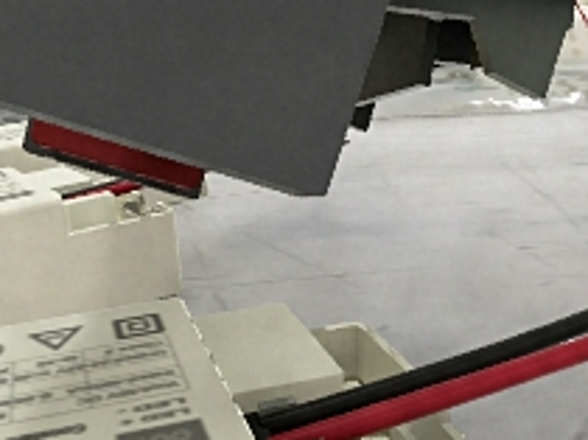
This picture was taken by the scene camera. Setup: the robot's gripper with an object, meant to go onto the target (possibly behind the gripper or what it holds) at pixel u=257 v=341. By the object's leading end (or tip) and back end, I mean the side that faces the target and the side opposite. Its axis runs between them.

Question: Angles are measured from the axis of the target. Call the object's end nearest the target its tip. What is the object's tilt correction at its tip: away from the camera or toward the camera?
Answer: The tip needs 16.0° away from the camera.
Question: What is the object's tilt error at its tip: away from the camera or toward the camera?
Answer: The tip is off by 16.0° toward the camera.
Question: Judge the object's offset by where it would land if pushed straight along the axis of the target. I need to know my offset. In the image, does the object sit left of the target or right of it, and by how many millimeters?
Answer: Right of it, 9.4 mm
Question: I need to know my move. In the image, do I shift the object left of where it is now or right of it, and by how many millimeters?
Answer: Left of it, 9.4 mm
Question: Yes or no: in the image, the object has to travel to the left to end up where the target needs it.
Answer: Yes
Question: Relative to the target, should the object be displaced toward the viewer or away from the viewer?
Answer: Toward the viewer
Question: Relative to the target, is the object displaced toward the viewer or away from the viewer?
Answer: Away from the viewer
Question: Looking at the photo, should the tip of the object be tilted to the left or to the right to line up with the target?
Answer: To the right.
